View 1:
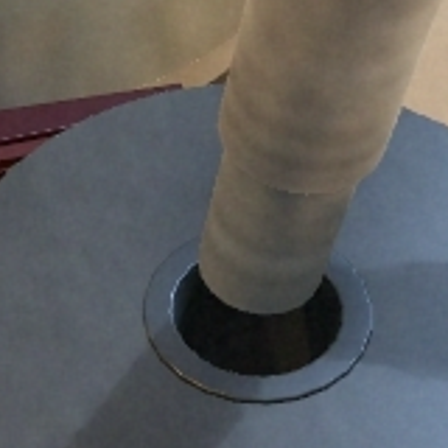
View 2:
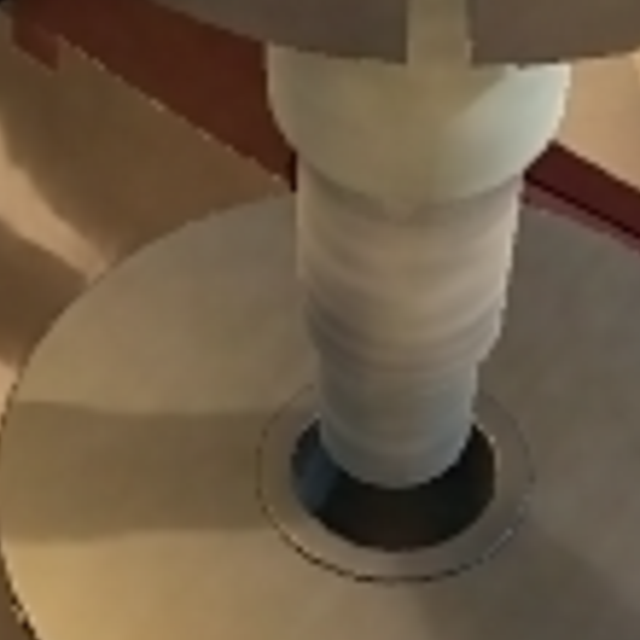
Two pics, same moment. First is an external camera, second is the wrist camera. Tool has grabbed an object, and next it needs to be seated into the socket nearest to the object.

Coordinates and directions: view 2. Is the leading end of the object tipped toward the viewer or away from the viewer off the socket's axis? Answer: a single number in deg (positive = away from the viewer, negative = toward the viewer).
8

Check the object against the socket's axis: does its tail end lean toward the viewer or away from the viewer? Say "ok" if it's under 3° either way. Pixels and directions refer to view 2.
Toward

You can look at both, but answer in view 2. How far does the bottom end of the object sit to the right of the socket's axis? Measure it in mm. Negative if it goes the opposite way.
-0.1

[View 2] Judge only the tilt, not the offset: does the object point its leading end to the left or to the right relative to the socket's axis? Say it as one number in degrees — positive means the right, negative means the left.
-1
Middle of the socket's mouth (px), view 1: (255, 309)
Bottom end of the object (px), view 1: (257, 269)
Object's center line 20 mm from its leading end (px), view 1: (304, 120)
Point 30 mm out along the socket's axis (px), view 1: (276, 61)
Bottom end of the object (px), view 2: (393, 428)
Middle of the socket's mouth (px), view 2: (394, 468)
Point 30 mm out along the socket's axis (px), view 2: (402, 223)
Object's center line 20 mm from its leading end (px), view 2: (402, 300)
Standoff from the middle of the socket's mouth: 5.6 mm
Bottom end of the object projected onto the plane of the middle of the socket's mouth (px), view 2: (392, 467)
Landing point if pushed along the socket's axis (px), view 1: (254, 309)

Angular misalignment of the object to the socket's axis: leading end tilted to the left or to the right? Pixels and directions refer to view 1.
Left

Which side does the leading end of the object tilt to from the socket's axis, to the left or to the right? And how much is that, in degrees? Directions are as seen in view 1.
Left, 7°
